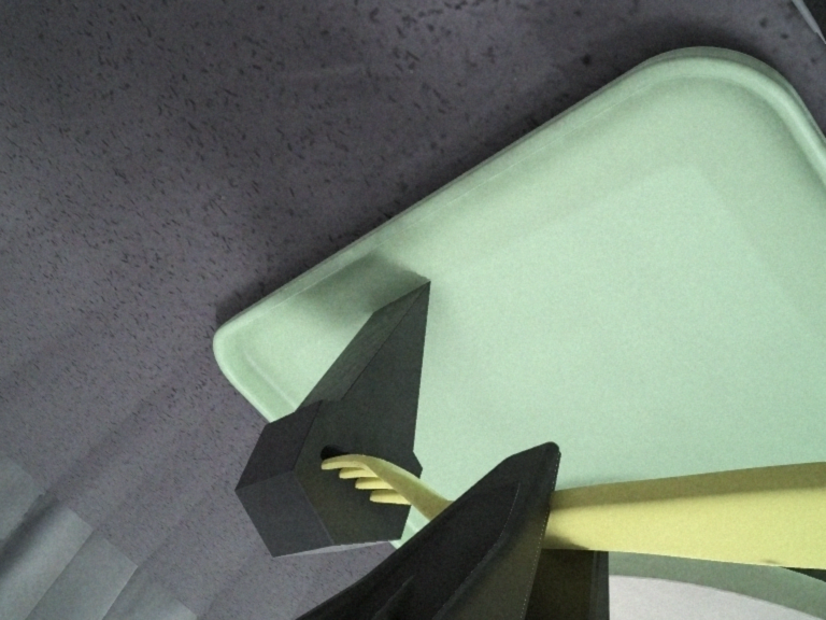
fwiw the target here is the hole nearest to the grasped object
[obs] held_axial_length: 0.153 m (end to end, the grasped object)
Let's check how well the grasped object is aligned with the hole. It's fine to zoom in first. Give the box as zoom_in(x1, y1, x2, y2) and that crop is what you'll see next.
zoom_in(230, 310, 530, 610)
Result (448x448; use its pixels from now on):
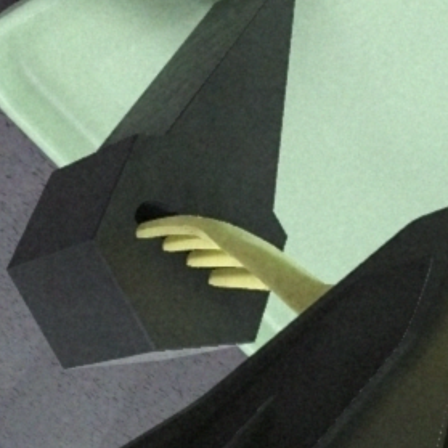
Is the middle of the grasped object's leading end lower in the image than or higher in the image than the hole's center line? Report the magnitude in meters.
0.002 m lower
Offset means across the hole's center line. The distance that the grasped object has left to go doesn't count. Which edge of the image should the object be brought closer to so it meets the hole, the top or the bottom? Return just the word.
top
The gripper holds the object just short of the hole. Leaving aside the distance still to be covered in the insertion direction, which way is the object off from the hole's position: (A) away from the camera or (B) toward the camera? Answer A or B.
B
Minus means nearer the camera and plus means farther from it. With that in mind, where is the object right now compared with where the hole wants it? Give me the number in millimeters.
-7 mm
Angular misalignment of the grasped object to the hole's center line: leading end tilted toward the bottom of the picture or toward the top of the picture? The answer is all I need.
up
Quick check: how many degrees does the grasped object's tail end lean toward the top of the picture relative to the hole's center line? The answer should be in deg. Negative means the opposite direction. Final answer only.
-7
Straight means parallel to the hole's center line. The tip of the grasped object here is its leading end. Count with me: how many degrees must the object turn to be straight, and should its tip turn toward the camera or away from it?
6 degrees, toward the camera.
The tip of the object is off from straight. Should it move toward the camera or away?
toward
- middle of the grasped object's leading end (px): [177, 252]
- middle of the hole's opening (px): [197, 237]
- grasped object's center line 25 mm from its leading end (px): [252, 249]
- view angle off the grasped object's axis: 31°
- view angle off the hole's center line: 37°
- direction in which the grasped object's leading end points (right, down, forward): [-0.58, 0.20, 0.79]
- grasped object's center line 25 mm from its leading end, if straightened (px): [258, 228]
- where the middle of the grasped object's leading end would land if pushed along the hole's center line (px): [171, 254]
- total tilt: 9°
